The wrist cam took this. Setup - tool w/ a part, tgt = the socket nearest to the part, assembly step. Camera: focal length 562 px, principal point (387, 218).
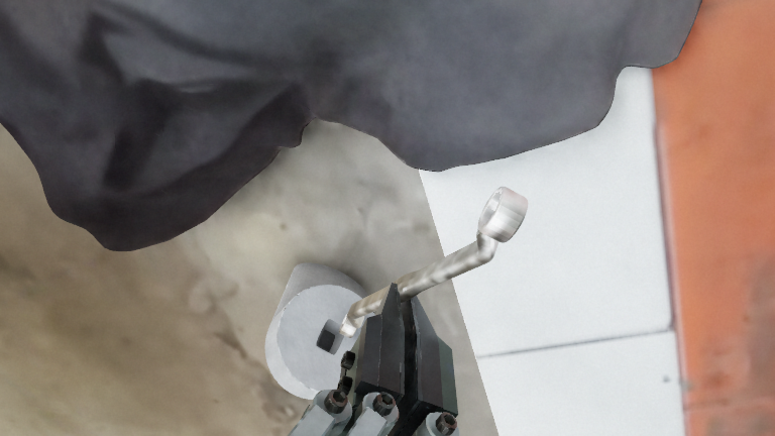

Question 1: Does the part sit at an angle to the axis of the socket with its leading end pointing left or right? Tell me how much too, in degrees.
2° right

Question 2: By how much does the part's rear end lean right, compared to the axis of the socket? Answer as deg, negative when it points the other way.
-2

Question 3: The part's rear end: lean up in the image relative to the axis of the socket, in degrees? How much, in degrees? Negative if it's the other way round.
-5

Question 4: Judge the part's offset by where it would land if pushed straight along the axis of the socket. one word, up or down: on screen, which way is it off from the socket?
up

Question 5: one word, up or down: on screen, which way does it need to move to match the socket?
down

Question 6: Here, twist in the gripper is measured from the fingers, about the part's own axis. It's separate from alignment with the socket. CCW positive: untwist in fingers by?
+6°

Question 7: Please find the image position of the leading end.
(346, 327)

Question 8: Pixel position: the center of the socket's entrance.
(331, 336)

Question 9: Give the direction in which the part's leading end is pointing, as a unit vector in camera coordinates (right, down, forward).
[-0.36, 0.30, 0.88]

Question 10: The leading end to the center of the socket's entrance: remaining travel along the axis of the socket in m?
0.0025 m

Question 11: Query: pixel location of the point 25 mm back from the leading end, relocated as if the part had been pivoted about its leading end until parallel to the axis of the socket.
(364, 315)

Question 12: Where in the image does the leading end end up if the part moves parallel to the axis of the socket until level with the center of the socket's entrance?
(345, 328)
